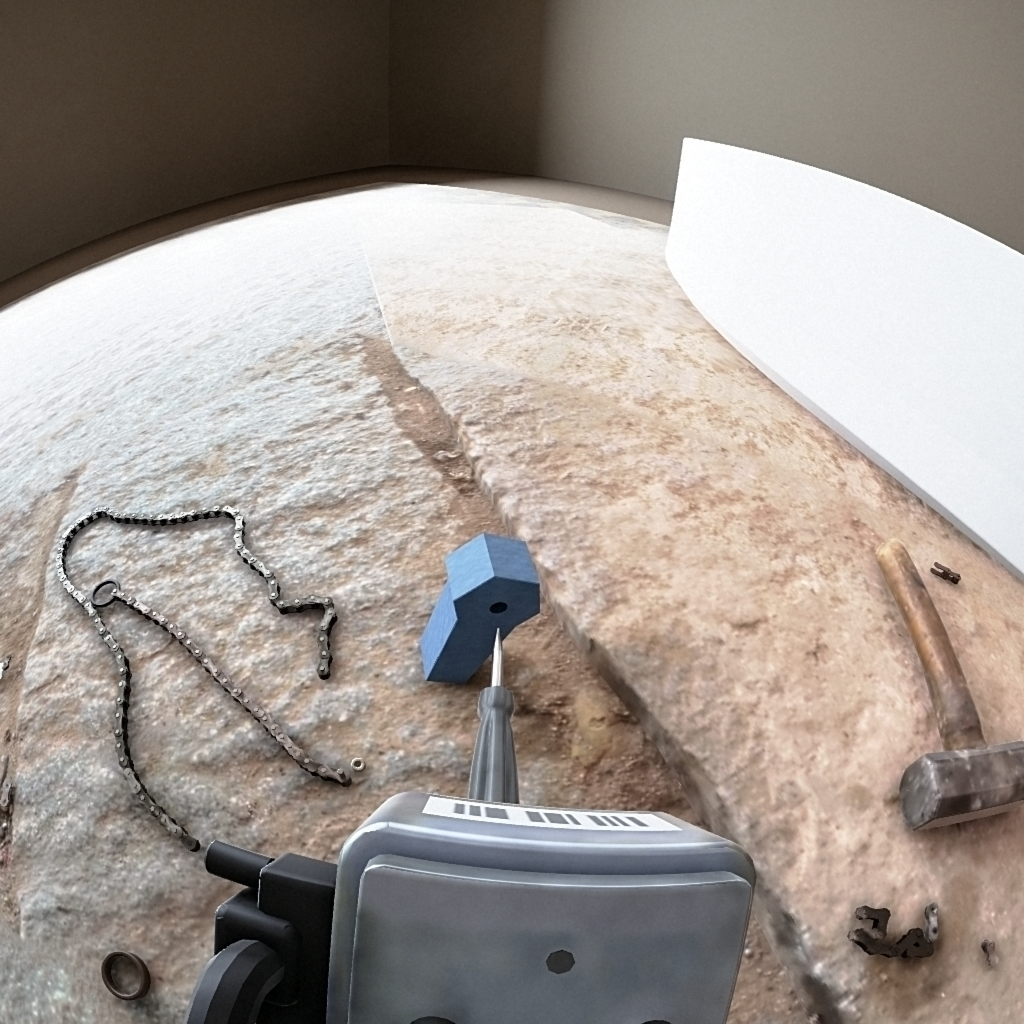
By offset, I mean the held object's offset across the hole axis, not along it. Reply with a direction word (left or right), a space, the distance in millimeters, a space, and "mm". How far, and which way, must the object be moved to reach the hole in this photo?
right 2.9 mm
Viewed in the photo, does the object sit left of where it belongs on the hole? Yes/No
Yes
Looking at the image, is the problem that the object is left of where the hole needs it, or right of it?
It's left of it.
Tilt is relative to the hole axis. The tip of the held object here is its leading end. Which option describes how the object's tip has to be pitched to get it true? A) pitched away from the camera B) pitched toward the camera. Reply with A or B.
B
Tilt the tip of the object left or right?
Left
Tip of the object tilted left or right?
Right
